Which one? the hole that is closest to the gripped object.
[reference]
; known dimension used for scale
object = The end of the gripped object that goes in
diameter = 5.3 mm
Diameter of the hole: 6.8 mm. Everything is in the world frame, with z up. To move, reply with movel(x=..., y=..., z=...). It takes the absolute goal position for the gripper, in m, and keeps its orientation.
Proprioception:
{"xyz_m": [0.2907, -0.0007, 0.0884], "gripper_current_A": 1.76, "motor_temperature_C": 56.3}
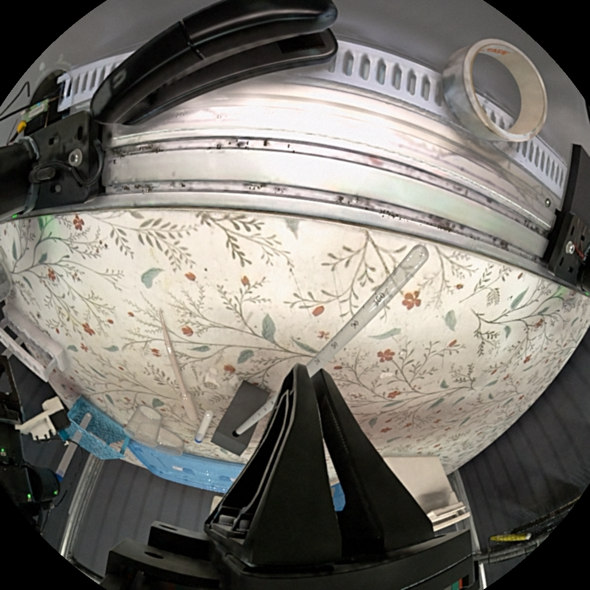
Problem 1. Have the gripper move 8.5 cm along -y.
movel(x=0.2907, y=-0.0857, z=0.0884)
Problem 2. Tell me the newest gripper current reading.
1.76 A
